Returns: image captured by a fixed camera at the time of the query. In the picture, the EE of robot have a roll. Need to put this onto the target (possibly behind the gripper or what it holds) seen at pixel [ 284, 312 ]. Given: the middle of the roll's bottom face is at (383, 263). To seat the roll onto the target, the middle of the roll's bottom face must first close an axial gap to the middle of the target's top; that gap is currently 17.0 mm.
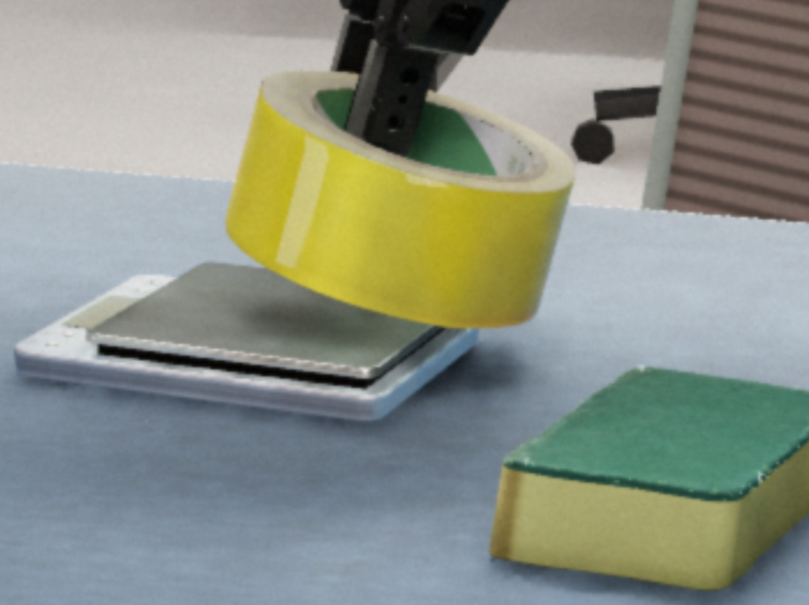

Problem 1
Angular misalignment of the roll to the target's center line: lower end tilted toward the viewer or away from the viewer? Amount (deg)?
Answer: Away, 3°
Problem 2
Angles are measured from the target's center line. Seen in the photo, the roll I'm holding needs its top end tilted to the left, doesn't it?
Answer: Yes
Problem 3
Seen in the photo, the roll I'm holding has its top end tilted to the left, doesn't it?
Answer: No
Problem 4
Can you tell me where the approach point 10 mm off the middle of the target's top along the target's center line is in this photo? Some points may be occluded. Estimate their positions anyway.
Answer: (285, 281)
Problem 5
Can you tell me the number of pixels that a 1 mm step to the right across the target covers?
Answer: 3.1
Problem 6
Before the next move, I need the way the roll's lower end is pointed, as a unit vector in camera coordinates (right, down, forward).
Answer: [-0.27, 0.93, 0.26]
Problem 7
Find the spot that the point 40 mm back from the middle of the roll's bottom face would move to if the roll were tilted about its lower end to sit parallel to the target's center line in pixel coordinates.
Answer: (386, 141)
